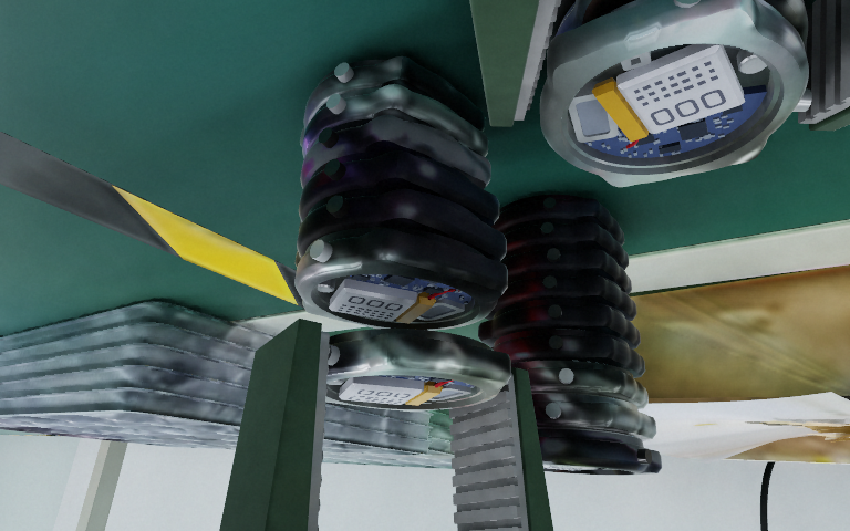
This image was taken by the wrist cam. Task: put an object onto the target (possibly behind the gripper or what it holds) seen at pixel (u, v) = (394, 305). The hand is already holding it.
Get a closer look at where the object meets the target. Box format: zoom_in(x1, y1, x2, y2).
zoom_in(210, 120, 610, 520)
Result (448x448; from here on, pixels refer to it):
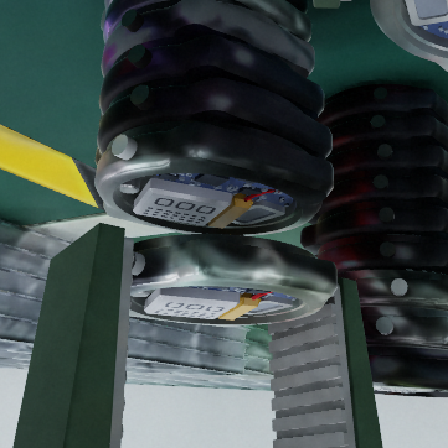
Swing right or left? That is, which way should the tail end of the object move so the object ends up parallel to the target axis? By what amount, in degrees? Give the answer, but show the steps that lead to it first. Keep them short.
Leading end at (218, 262)
10 mm back along its center line: (216, 310)
If it were straight, that would be at (214, 310)
The difference has a component of 2.3 px right
At about 4.89 px/mm, that's 2.3 / 4.89 = 0.5 mm
Its tail end leans asin(0.5 / 10) = 3° that way, so its leading end points left
So: 3° left
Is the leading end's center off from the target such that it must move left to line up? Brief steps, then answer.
Leading end at (218, 262), target at (206, 208)
Gap along the axis ≈ 8.2 mm
Pushed straight on, it lands at (222, 225)
Its miss has a component of 17.2 px right
Scale that way ≈ 4.81 px/mm
Offset = 17.2 / 4.81 = 3.6 mm
So: yes
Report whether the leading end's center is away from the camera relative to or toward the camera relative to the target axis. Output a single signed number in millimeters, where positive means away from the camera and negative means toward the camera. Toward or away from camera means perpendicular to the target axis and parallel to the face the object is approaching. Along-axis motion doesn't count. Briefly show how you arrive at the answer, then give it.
Leading end at (218, 262), target at (206, 208)
Gap along the axis ≈ 8.2 mm
Pushed straight on, it lands at (222, 225)
Its miss has a component of 15.5 px away from the camera
Scale that way ≈ 1.42 px/mm
Offset = 15.5 / 1.42 = 10.9 mm
So: +10.9
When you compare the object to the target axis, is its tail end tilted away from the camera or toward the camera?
toward
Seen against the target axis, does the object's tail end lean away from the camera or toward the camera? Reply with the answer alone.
toward
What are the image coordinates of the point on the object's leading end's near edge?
(223, 230)
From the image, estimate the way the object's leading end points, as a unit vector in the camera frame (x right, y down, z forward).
[0.02, -0.91, 0.42]
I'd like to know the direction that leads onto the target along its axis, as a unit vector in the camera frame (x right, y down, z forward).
[0.07, -0.92, 0.38]
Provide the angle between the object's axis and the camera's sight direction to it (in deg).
74
